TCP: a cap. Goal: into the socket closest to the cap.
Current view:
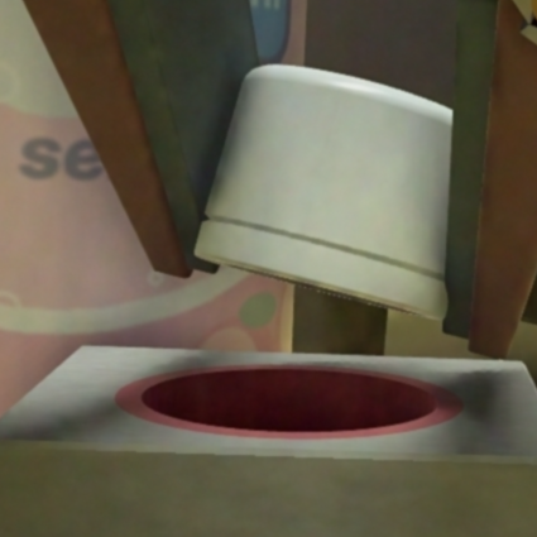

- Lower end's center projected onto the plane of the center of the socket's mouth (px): [316, 399]
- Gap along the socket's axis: 11.6 mm

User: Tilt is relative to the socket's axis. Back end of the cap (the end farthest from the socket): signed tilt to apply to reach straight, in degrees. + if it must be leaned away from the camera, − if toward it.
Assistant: -9°

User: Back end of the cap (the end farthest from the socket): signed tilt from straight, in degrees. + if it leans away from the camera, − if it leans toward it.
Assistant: 9°
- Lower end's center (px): [319, 288]

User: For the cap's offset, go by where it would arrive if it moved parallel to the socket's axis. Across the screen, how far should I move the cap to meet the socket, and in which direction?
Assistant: 2.6 mm to the left

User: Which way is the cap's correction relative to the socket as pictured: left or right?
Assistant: Left
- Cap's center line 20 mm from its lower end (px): [368, 100]

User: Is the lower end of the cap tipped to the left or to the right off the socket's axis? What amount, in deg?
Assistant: Left, 13 degrees
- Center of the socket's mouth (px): [291, 397]
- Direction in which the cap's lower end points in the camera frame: [-0.25, 0.97, -0.02]
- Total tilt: 16 degrees
